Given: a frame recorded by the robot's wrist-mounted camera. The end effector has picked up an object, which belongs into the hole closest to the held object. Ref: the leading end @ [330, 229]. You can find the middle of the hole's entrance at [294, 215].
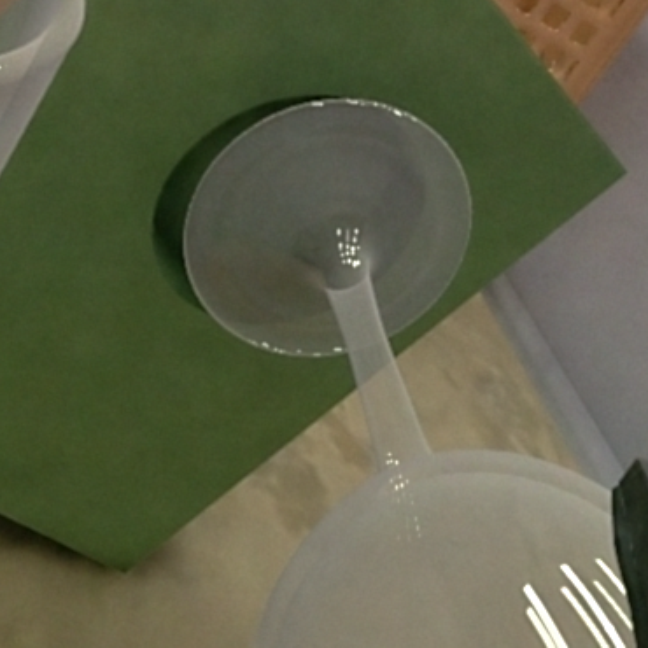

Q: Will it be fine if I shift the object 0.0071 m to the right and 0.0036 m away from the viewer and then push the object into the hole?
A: No. That move goes the wrong way. Tilt the object's tail end 3 degrees to the right and 8 degrees away from the viewer, pivoting on its leading end. Move the object 0.0071 m to the left and 0.0036 m away from the viewer. Then guide it straight in.
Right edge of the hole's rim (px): [422, 161]
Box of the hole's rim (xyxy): [151, 95, 425, 323]
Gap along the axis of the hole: 0.0136 m
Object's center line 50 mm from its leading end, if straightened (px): [398, 394]
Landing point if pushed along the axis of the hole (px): [315, 194]
